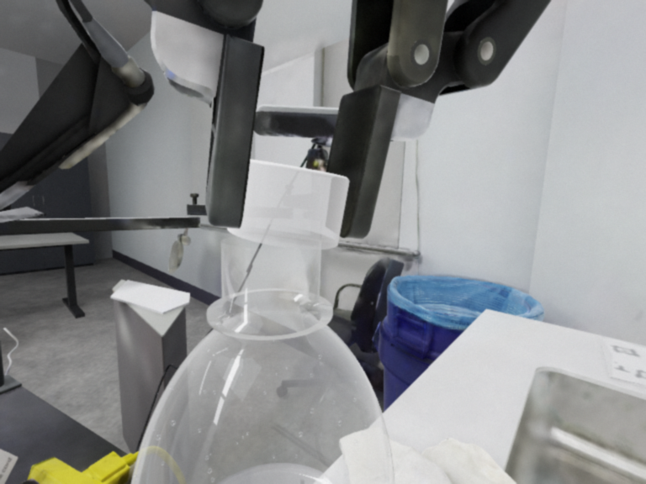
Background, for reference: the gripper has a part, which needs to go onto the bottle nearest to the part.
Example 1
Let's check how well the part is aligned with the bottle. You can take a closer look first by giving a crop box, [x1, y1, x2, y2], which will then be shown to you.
[150, 100, 390, 340]
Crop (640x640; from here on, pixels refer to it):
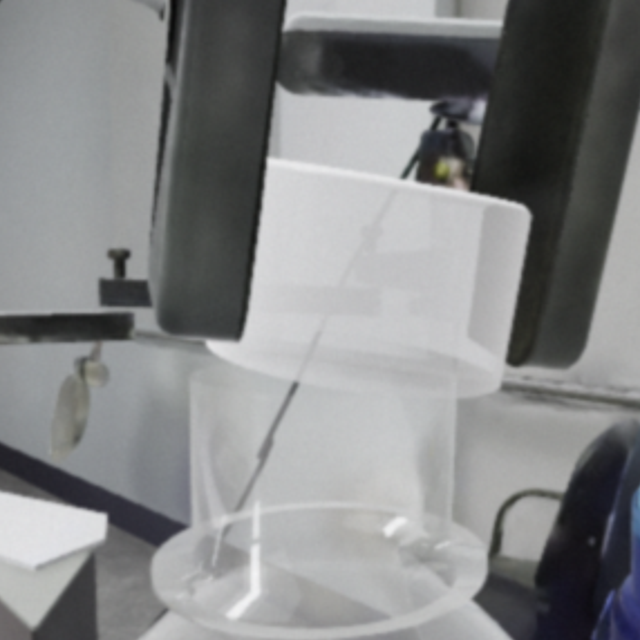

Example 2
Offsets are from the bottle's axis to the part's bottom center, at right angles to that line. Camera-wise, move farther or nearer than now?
Nearer

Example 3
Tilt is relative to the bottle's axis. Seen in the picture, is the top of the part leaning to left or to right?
right

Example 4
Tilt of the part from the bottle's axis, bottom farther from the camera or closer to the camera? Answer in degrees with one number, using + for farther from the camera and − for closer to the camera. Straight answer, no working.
4

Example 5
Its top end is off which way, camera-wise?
Toward the camera.

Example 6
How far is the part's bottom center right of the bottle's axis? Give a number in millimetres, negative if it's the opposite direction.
3.1

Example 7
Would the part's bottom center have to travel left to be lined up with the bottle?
Yes
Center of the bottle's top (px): (325,545)
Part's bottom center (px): (357,359)
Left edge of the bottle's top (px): (154,548)
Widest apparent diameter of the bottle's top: 337 px
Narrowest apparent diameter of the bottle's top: 118 px
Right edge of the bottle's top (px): (486,542)
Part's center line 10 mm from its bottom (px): (372,261)
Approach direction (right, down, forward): [-0.03, 0.99, 0.14]
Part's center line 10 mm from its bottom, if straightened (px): (359,259)
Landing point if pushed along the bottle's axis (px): (355,536)
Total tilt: 8 degrees
